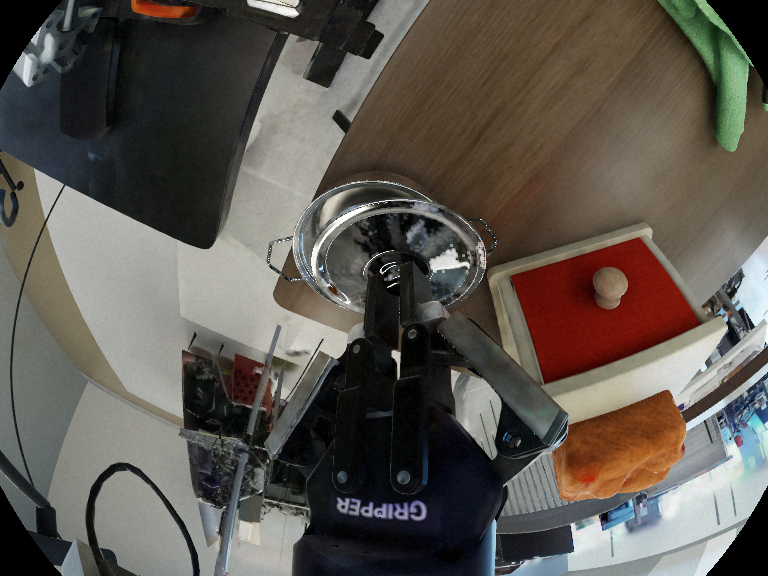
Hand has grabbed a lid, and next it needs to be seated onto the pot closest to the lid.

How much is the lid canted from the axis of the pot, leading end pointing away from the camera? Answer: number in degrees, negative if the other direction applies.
-8

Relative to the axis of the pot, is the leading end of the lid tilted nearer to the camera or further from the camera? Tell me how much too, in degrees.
Nearer, 8°

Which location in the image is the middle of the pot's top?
(374, 258)

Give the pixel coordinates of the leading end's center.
(397, 269)

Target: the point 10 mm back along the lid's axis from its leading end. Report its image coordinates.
(397, 283)

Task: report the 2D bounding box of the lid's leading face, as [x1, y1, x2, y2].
[310, 196, 485, 316]

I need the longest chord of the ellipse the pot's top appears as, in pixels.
167 px

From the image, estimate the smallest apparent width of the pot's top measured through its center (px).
133 px

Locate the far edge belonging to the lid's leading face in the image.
(392, 316)

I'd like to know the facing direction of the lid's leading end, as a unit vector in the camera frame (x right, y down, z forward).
[0.03, -0.79, 0.61]

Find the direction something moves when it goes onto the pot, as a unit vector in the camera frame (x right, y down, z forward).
[0.04, -0.70, 0.71]

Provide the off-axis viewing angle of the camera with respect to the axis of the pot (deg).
39°

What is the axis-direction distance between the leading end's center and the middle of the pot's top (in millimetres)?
9.9 mm

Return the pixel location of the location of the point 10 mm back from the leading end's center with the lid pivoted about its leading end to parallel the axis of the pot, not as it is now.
(397, 281)

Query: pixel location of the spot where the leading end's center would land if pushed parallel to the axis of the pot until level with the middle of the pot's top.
(398, 258)
